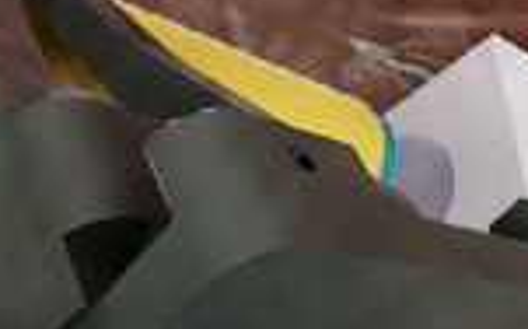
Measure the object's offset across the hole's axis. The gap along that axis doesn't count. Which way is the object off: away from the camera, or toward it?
away
